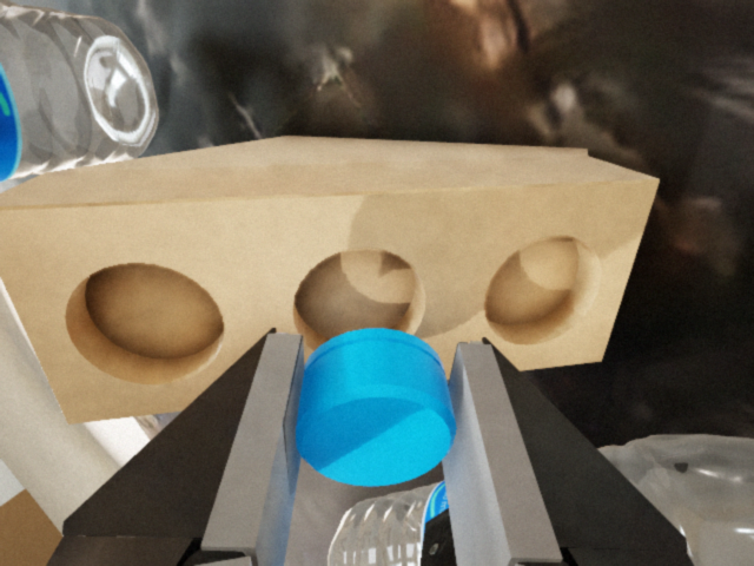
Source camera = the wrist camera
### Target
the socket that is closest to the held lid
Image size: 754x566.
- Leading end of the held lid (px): (373, 380)
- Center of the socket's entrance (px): (361, 309)
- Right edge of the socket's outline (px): (425, 292)
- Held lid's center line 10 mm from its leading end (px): (375, 420)
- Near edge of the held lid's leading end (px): (357, 327)
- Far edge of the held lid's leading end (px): (386, 423)
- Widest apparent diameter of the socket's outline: 134 px
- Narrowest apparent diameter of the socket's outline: 113 px
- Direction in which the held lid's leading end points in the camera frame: [-0.05, -0.58, 0.82]

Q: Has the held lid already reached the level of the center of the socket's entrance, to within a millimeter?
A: No
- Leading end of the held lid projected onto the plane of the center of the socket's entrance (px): (363, 341)

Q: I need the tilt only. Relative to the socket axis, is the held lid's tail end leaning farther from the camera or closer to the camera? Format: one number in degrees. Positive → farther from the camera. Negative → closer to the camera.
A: 6

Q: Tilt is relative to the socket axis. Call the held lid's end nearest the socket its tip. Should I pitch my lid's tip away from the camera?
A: Yes.

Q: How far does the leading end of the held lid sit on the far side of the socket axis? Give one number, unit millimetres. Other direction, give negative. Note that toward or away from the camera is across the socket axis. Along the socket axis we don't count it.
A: 8.9

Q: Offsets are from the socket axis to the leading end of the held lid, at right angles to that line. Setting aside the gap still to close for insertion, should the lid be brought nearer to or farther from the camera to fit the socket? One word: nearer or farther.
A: nearer

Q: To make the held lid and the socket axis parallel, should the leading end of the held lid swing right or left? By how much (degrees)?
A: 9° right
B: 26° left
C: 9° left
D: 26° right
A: C

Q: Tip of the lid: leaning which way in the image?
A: Right
